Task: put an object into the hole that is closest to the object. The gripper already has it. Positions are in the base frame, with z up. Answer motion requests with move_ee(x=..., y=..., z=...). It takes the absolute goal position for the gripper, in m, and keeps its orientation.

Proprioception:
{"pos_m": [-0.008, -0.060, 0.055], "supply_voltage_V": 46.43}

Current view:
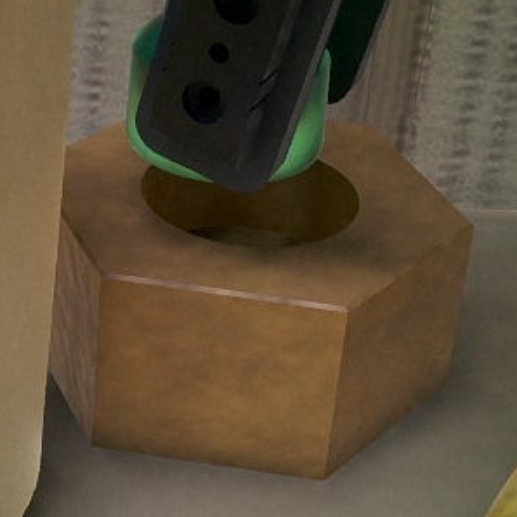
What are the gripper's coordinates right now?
[-0.008, -0.060, 0.055]

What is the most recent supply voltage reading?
46.43 V

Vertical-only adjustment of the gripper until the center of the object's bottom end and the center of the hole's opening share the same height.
move_ee(x=-0.008, y=-0.060, z=0.044)
